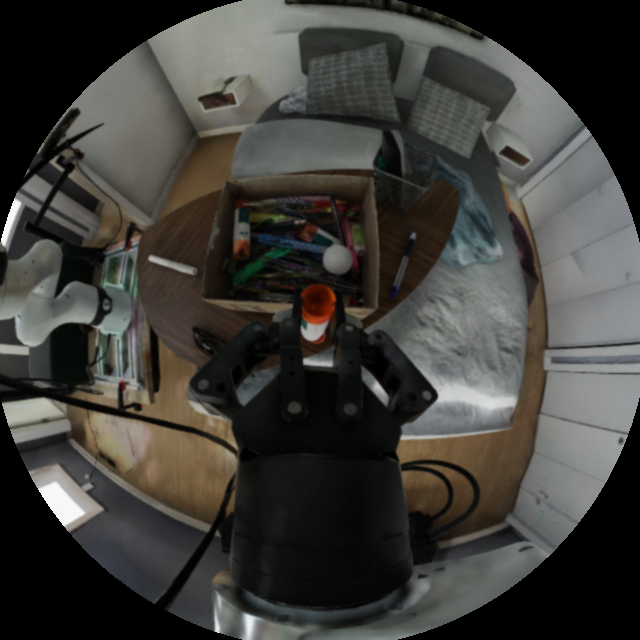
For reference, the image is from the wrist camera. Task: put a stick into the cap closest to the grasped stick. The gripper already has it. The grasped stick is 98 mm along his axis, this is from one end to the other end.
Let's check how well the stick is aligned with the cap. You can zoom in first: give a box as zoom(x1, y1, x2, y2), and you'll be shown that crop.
zoom(260, 270, 360, 370)
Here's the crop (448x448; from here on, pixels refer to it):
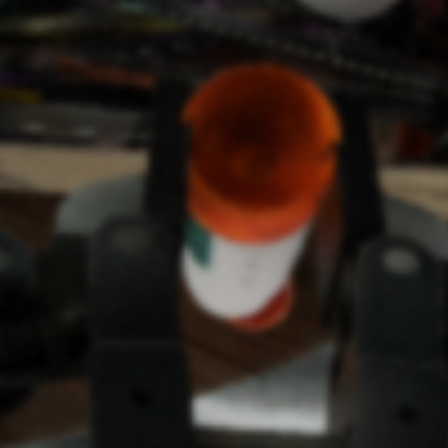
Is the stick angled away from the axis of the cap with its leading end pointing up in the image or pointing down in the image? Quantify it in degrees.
down, 9°
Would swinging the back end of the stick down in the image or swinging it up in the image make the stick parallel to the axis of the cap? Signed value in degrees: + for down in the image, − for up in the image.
+9
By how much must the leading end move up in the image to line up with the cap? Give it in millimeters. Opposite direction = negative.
-0.4
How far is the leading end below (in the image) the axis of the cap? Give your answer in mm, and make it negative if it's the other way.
-0.4
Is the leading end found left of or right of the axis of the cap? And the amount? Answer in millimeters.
right, 0.1 mm
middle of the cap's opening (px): (252, 289)
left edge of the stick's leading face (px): (186, 270)
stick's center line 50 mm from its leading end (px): (243, 218)
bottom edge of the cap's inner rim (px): (252, 324)
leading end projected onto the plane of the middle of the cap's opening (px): (253, 288)
